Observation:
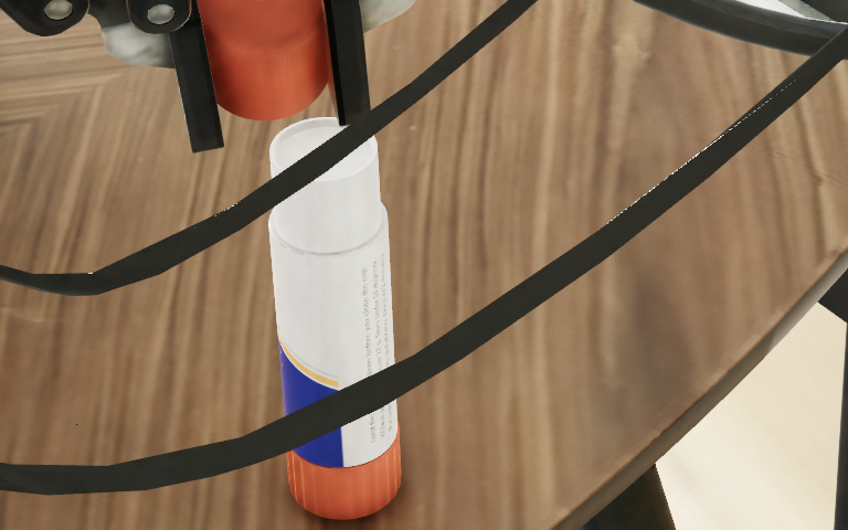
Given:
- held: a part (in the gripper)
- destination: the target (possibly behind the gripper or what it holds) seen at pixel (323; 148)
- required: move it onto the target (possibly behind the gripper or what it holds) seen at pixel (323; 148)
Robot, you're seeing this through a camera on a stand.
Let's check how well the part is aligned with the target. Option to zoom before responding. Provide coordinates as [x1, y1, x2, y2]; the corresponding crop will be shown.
[90, 0, 470, 380]
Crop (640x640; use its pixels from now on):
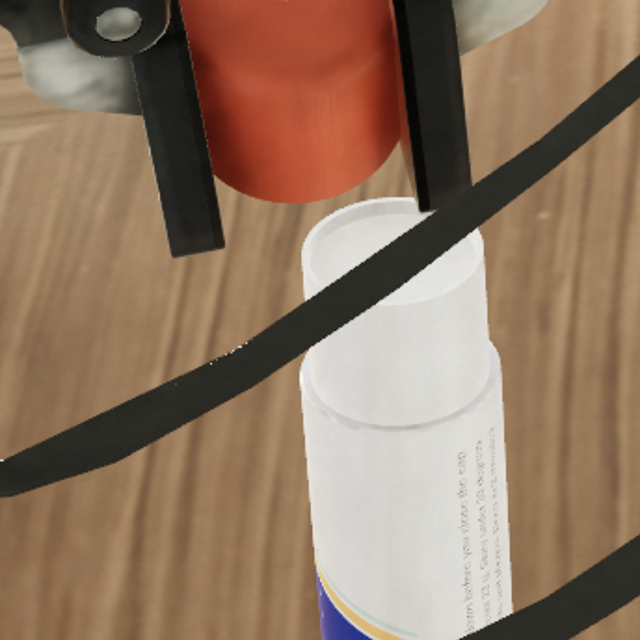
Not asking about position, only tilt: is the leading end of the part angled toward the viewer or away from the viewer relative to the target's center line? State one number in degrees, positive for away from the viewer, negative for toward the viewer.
24
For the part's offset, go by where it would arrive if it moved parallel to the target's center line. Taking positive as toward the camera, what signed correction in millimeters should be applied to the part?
-7.6 mm
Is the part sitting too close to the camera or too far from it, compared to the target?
Too close
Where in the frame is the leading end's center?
(295,109)
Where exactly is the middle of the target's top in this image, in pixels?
(392,250)
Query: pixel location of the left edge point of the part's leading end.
(185,117)
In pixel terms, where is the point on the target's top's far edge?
(387,196)
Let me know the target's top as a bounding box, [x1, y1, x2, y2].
[302, 197, 483, 305]
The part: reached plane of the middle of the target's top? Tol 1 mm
No
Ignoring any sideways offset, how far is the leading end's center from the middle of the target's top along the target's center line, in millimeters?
27.8 mm
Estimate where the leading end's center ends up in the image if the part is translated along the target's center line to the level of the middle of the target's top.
(310,292)
